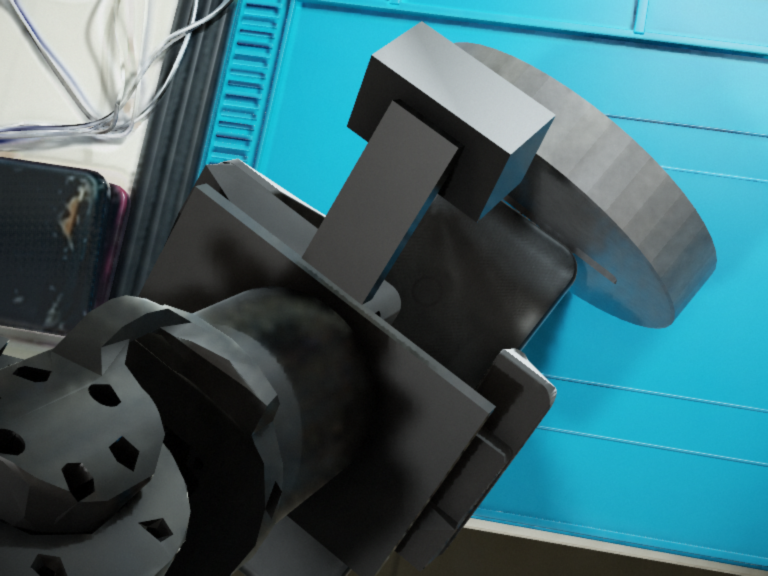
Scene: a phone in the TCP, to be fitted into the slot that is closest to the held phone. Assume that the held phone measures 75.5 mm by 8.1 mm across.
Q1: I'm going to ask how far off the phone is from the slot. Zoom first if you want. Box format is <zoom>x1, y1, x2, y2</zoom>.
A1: <zoom>340, 20, 690, 370</zoom>
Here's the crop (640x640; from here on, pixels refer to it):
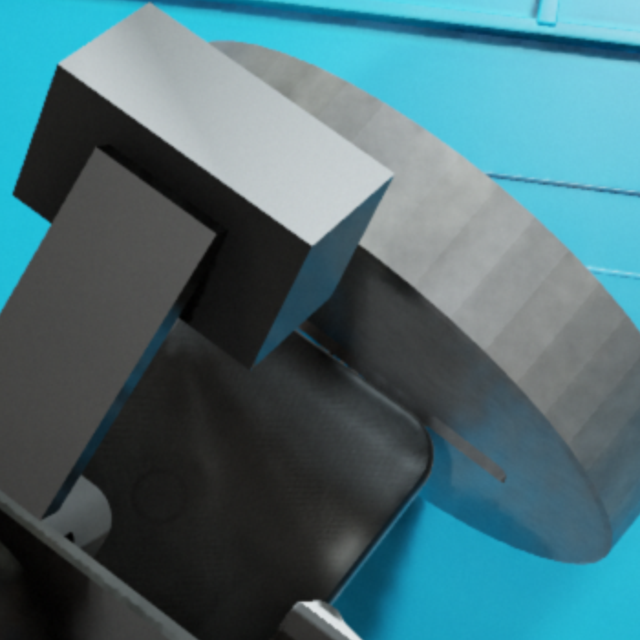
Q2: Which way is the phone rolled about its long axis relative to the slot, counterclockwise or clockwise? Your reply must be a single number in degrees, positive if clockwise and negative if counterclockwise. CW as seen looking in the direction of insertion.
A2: 0
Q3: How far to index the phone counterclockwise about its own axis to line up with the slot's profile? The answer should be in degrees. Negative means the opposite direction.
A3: 0
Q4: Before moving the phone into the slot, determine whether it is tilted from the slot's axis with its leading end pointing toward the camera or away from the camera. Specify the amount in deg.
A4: Toward, 1 deg
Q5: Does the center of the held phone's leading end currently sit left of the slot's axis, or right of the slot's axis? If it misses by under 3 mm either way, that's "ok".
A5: Left
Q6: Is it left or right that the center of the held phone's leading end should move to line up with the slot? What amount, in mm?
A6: Right, 10.7 mm
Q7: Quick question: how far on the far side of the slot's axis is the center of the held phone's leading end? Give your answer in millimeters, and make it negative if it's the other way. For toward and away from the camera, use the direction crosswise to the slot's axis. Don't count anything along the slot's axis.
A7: 4.2
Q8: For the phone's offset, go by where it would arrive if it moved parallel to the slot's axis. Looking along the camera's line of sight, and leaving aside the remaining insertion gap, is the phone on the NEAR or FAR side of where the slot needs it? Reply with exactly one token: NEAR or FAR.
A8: FAR
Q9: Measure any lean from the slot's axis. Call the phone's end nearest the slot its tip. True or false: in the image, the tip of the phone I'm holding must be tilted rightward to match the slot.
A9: True
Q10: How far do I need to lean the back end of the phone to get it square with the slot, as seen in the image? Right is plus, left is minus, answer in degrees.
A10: -2°
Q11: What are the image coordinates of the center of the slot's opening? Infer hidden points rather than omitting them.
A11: (347, 357)
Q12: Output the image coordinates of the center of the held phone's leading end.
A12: (296, 332)
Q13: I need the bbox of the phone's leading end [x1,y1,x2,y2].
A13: [163, 234, 434, 433]
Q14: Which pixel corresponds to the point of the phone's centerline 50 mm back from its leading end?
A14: (137, 532)
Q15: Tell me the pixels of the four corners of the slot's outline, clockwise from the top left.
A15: (193, 233), (508, 472), (503, 484), (196, 250)
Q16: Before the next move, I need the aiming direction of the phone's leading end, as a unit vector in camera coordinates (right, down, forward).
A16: [0.62, -0.78, 0.11]
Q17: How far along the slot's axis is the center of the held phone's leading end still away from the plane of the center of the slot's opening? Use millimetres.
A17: 1.6 mm
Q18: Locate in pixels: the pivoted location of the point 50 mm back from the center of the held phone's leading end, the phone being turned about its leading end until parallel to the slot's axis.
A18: (130, 525)
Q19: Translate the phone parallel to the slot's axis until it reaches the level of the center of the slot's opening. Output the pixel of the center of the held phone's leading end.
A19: (301, 326)
